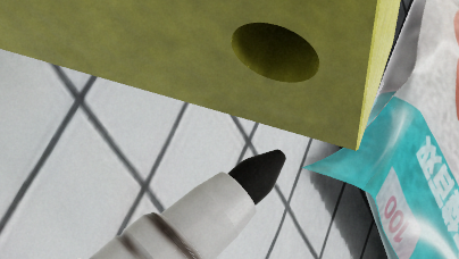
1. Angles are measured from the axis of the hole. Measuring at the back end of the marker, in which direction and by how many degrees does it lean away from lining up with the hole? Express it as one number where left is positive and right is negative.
+26°
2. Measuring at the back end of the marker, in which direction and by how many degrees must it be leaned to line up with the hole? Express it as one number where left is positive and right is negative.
-26°
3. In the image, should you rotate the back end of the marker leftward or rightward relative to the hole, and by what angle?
Rightward, 26°
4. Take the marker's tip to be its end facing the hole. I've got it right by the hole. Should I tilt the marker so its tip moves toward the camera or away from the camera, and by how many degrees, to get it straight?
Tip away from the camera, 11°
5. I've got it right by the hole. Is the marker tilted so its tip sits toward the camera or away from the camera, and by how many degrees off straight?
Tip toward the camera, 11°
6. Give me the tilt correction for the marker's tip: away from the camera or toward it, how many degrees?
Away from the camera, 11°
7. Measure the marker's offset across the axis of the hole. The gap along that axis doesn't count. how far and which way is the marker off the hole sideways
6 mm right
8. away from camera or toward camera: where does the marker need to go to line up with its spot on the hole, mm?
toward camera, 4 mm
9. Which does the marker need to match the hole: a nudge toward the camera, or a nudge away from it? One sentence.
It needs a nudge toward the camera.
